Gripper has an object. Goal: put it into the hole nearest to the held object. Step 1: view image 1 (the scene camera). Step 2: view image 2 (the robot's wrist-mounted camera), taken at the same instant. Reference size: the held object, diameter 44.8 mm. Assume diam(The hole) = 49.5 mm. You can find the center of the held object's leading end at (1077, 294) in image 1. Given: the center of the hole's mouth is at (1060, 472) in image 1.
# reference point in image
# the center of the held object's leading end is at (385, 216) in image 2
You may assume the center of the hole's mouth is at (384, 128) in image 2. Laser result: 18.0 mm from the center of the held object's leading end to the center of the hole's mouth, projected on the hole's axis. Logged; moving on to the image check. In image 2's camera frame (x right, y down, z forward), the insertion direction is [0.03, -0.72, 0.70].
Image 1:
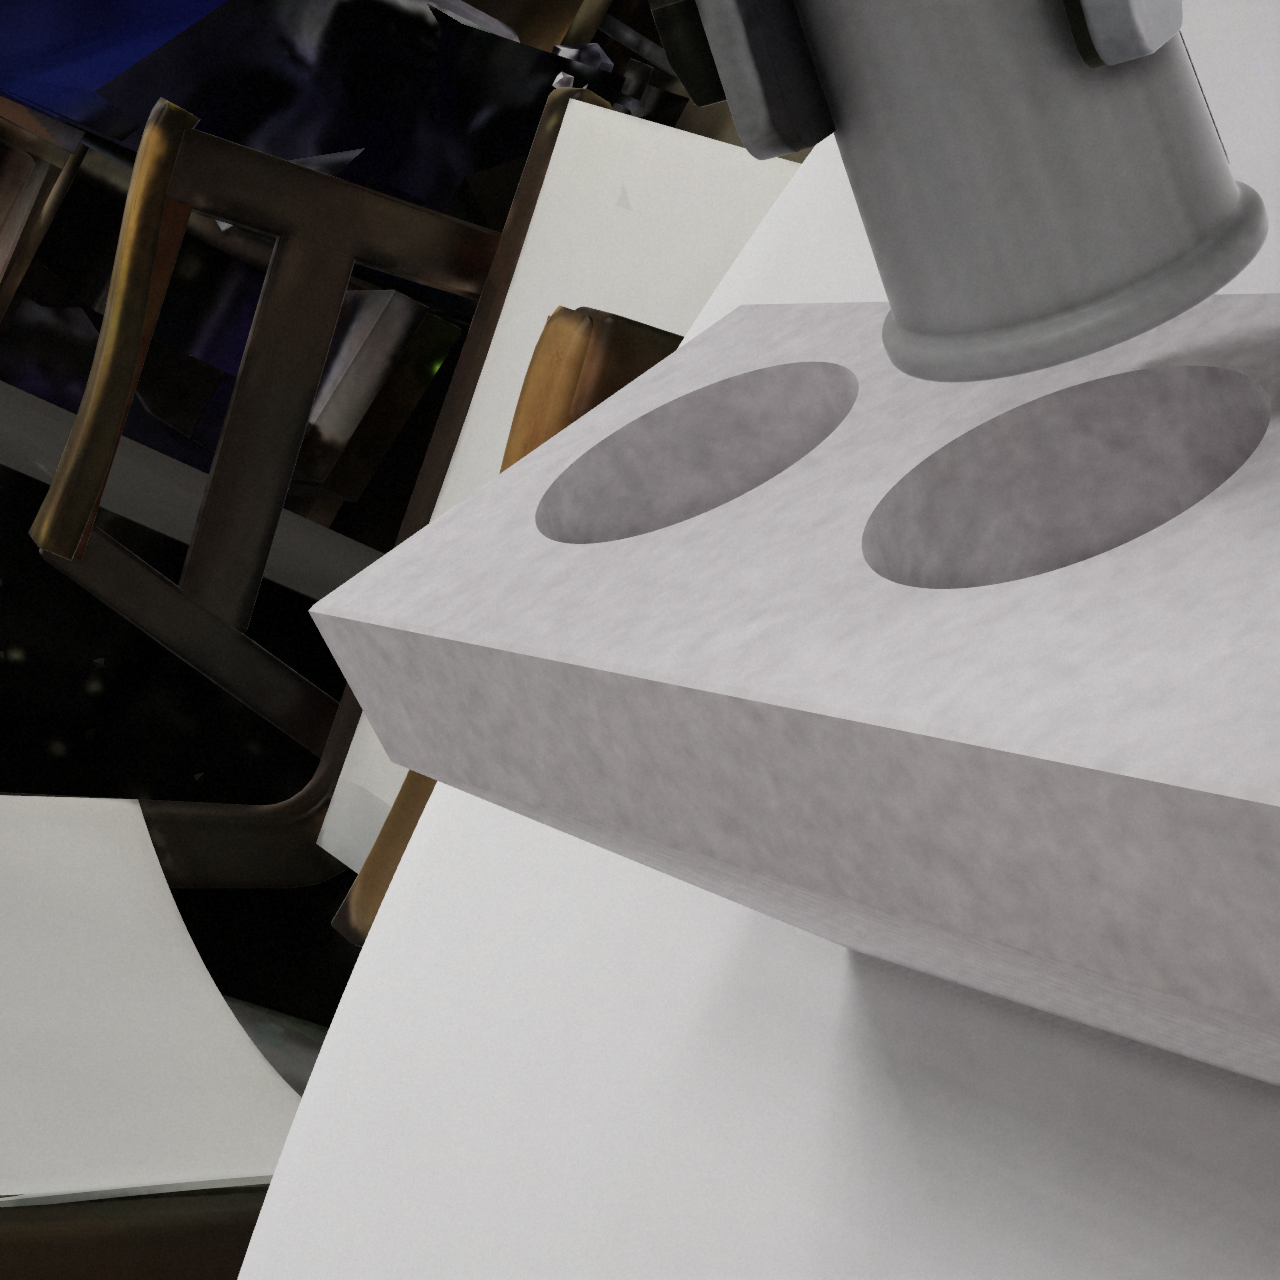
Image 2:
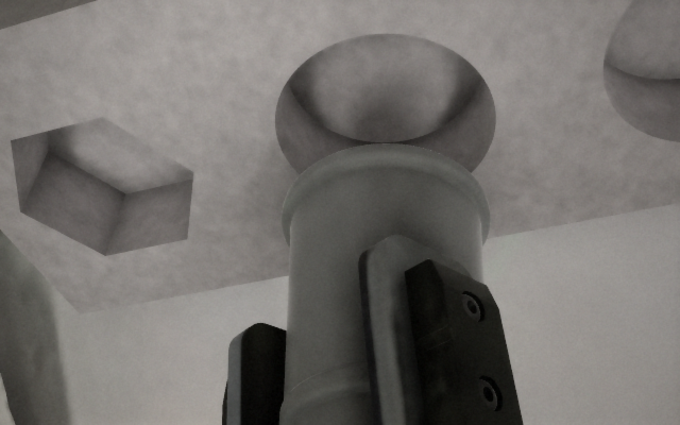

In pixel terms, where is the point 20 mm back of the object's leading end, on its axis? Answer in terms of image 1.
(1019, 133)

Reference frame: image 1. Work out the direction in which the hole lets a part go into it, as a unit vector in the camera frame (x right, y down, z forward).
[0.41, 0.83, 0.38]

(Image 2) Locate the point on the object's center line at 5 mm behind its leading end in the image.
(385, 233)

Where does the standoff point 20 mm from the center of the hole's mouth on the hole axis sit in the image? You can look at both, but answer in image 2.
(385, 190)

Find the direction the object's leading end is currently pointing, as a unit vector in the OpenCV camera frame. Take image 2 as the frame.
[0.04, -0.72, 0.69]

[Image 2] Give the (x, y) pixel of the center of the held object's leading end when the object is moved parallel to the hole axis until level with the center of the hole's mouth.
(384, 161)

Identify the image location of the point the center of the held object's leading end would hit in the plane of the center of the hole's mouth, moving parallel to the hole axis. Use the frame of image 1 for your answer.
(1129, 430)

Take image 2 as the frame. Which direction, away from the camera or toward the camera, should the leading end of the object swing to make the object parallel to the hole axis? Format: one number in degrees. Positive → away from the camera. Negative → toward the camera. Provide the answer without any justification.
+1

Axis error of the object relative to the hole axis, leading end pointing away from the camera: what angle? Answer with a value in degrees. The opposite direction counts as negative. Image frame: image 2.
-1

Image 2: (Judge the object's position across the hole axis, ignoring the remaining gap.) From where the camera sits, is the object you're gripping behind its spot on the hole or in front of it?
Behind

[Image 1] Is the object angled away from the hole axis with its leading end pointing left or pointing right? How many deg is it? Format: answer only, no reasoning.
left, 1°
